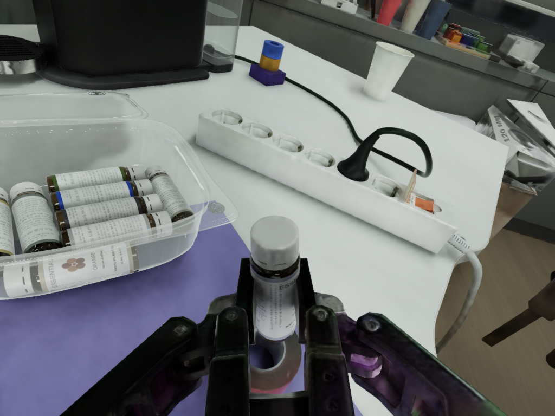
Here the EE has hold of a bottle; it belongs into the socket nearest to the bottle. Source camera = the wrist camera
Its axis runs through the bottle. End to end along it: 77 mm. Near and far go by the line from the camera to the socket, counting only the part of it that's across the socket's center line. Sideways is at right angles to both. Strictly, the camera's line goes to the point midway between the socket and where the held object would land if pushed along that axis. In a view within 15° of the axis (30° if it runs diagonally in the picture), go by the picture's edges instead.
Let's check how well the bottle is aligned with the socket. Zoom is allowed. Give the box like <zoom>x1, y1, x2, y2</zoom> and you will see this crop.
<zoom>200, 196, 420, 416</zoom>
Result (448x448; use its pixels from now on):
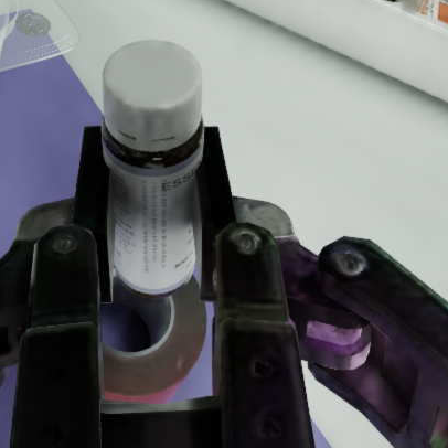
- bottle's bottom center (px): [154, 261]

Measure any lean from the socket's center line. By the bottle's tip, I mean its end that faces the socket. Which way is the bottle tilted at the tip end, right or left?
Right

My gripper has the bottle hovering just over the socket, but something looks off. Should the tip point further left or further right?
Further left.
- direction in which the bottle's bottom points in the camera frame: [0.00, 0.76, 0.65]
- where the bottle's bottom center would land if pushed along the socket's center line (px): [132, 306]
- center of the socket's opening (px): [129, 307]

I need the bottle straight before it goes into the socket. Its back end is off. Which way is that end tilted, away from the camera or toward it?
Toward the camera.

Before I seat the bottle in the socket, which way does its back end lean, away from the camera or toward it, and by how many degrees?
Toward the camera, by 6 degrees.

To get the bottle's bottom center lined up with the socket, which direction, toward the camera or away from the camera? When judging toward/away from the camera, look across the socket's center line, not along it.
toward

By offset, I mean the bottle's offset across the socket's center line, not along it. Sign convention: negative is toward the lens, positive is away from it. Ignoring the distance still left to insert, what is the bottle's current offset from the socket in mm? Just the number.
0.8
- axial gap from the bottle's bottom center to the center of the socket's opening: 0.0277 m
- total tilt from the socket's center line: 15°
